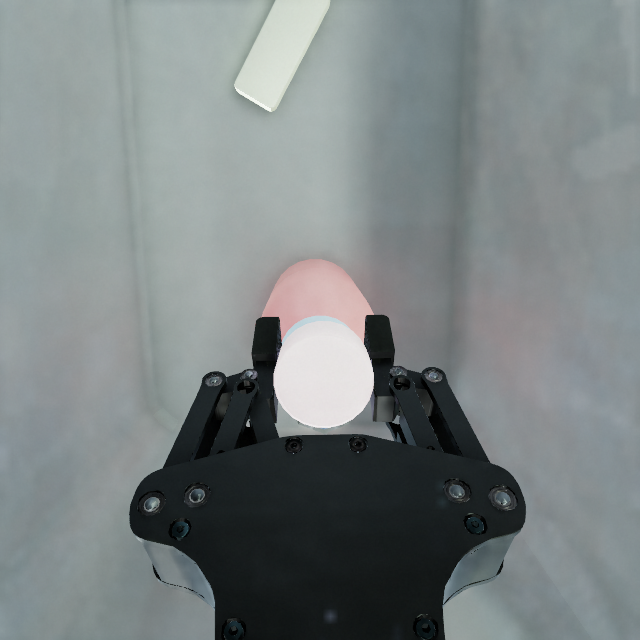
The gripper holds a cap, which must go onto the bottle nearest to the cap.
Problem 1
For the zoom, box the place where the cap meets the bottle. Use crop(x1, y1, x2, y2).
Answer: crop(200, 220, 460, 480)
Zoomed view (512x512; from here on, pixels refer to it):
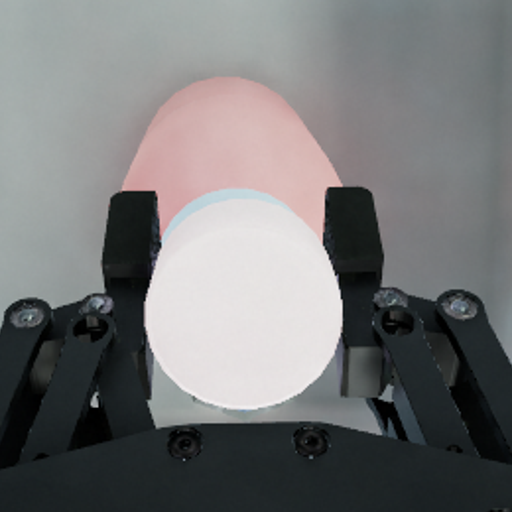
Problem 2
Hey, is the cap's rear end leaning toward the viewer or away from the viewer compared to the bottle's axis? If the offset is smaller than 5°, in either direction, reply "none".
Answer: none
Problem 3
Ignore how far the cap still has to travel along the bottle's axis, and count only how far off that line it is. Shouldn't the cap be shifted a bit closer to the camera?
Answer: No
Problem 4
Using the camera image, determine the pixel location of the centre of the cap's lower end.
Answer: [242, 287]
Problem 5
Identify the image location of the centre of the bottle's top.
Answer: [244, 353]
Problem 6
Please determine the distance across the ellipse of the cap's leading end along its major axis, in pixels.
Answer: 181
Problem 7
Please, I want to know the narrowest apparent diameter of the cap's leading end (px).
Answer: 173
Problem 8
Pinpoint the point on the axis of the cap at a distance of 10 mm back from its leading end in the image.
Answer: [243, 305]
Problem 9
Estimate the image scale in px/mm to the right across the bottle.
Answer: 5.8
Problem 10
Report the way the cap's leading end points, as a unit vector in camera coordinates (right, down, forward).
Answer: [0.00, -0.20, 0.98]
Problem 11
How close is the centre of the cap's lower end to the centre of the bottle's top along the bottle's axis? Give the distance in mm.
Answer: 3 mm
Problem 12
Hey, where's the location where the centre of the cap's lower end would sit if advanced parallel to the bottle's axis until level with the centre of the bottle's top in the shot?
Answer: [242, 281]
